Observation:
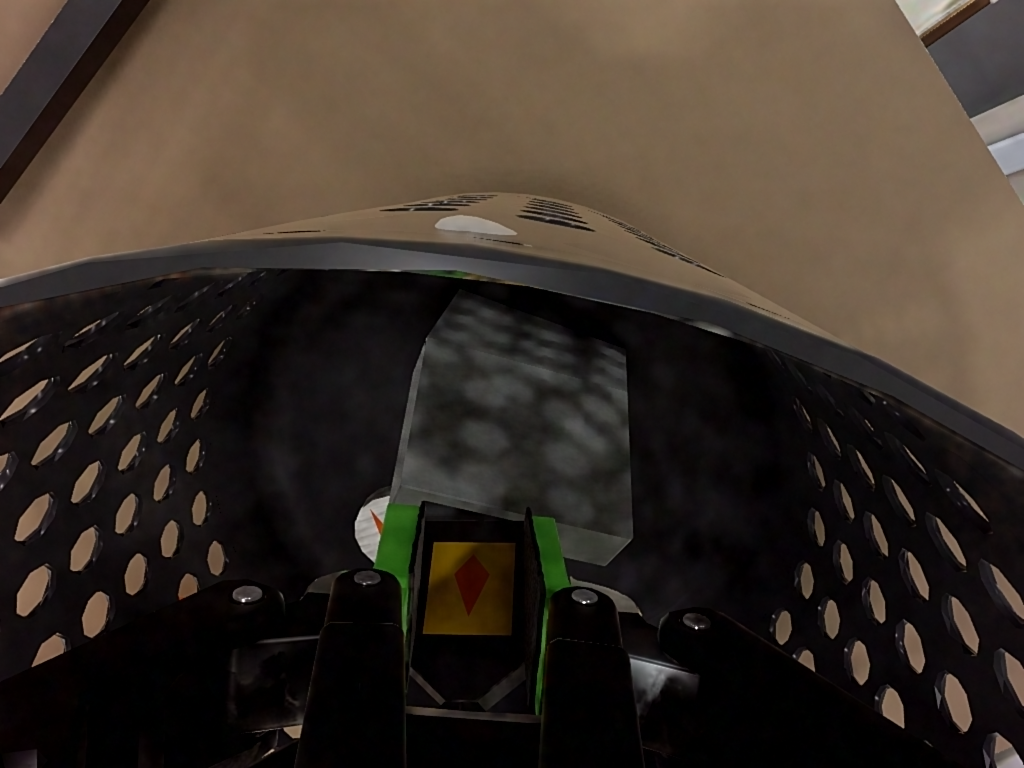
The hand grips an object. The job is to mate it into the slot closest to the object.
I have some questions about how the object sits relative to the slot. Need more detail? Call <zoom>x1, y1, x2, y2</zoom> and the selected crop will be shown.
<zoom>300, 298, 770, 768</zoom>
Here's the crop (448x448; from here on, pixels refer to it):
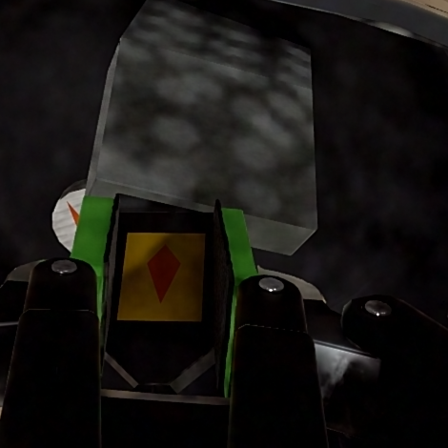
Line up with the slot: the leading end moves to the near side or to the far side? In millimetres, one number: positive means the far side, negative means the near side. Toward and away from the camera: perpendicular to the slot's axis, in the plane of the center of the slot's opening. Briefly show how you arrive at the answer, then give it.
Leading end at (169, 219), slot at (171, 214)
Gap along the axis ≈ 9.6 mm
Pushed straight in, it lands at (173, 186)
Its miss has a component of 27.4 px to the near side
Scale that way ≈ 1.92 px/mm
Offset = 27.4 / 1.92 = 14.3 mm
Answer: +14.3
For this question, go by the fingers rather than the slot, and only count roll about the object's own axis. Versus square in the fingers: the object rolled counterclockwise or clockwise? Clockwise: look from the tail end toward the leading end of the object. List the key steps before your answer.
Across its leading end, its midline runs from (118, 219) to (221, 220)
Square in the fingers, that would run from (117, 215) to (221, 224)
So it's rolled about 9° counterclockwise
Answer: Counterclockwise
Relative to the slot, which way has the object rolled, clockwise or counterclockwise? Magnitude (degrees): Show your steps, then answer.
Across its leading end, its midline runs from (118, 219) to (221, 220)
Matched to the slot, that would run from (119, 209) to (218, 230)
So it's rolled about 22° counterclockwise
Answer: 22 deg counterclockwise
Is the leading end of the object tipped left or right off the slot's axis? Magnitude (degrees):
1 deg left
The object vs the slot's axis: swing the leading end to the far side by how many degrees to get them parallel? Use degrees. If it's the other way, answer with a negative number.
-1
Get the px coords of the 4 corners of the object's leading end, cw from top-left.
(116, 211), (220, 211), (222, 228), (120, 227)
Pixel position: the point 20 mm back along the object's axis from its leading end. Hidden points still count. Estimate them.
(163, 294)
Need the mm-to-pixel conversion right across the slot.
3.6
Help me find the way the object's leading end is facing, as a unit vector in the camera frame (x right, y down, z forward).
[0.04, -0.76, 0.65]
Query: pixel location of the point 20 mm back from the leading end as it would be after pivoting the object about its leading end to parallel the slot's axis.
(161, 295)
